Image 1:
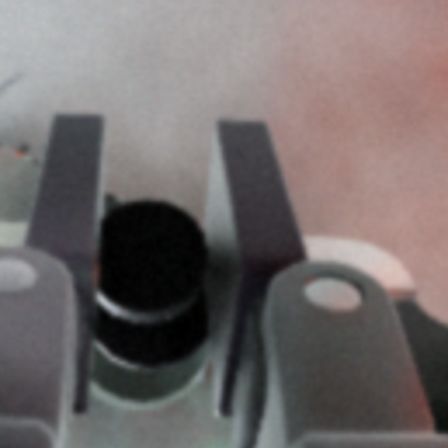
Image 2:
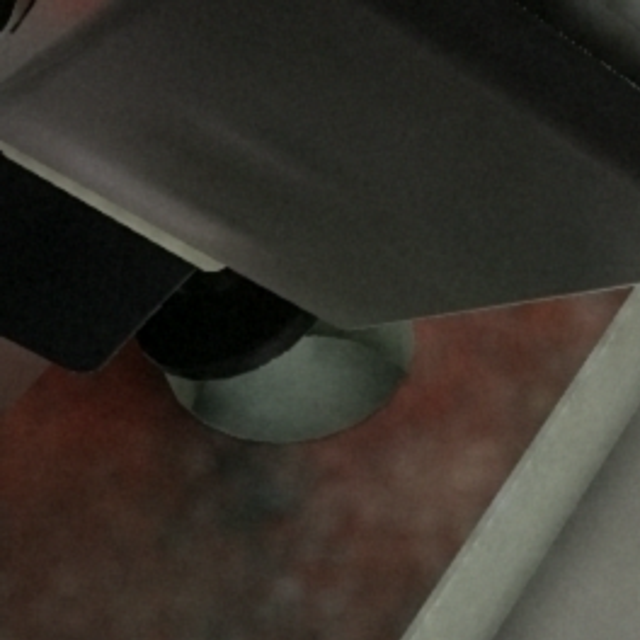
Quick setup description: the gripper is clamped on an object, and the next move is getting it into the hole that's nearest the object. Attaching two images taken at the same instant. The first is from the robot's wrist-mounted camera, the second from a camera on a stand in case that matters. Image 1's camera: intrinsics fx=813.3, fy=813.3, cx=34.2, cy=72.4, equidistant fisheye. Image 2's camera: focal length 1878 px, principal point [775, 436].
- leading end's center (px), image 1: [151, 309]
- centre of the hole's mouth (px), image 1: [139, 336]
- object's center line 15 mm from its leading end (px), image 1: [148, 272]
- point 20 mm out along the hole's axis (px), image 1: [133, 339]
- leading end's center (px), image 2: [242, 301]
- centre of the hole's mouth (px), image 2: [290, 344]
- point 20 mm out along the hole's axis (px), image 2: [262, 196]
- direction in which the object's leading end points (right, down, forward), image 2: [0.24, 0.58, 0.78]
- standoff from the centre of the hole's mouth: 3.8 mm
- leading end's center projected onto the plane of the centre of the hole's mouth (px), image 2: [247, 327]
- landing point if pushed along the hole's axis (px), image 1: [152, 309]
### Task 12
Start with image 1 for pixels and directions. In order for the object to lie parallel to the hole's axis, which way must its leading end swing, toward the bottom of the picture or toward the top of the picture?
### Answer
up
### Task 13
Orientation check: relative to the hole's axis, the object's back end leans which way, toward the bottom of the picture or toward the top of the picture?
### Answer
up
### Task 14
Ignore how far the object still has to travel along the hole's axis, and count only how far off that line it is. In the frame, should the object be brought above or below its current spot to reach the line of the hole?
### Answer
Below
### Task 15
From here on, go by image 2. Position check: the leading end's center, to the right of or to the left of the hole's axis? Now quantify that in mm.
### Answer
3.6 mm left
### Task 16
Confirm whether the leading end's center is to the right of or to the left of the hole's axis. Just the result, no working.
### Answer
left
